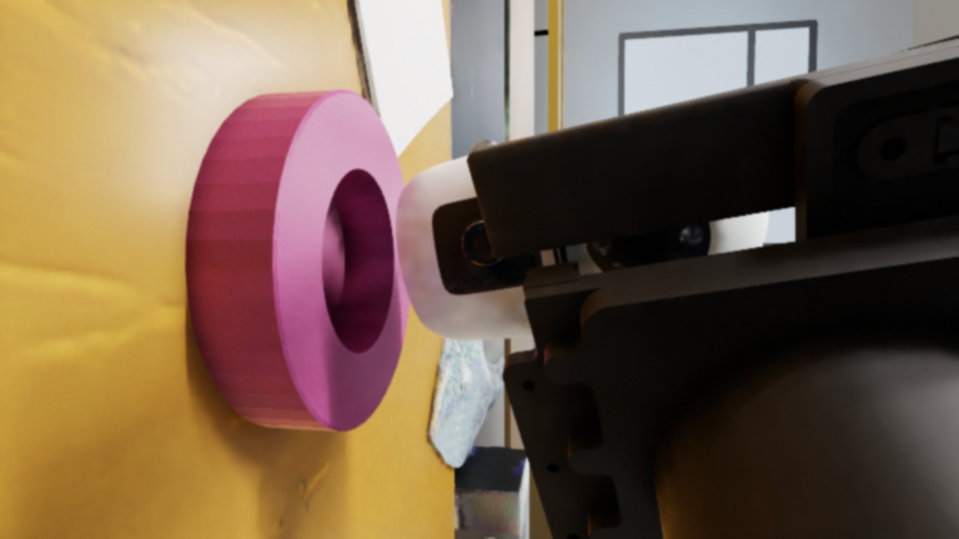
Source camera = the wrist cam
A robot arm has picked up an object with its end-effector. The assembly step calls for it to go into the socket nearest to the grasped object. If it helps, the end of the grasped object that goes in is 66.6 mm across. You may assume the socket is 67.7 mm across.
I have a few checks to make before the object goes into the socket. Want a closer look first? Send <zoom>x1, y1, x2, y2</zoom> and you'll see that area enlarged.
<zoom>270, 110, 570, 410</zoom>
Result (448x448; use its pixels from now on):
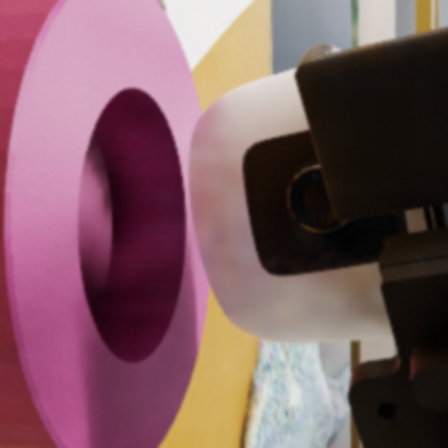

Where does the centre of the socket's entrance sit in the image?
(140, 225)

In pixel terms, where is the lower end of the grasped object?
(226, 222)

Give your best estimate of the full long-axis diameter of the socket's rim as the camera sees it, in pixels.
275 px

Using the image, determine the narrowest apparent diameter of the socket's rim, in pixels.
108 px

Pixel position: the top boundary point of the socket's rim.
(140, 88)

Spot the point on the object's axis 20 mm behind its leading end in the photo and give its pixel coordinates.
(304, 208)

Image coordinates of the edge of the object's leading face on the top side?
(208, 113)

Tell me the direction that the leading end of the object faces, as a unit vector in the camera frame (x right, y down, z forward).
[-0.97, 0.17, 0.19]

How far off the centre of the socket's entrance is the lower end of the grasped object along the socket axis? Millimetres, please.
20.5 mm

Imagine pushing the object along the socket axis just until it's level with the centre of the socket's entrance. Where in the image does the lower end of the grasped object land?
(149, 222)

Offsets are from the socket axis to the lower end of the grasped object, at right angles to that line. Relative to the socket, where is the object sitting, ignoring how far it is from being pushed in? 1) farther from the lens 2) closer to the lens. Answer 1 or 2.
1

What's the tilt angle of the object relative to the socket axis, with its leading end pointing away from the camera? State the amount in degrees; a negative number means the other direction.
1.0

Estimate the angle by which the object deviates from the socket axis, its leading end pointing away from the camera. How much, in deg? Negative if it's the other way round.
1.0
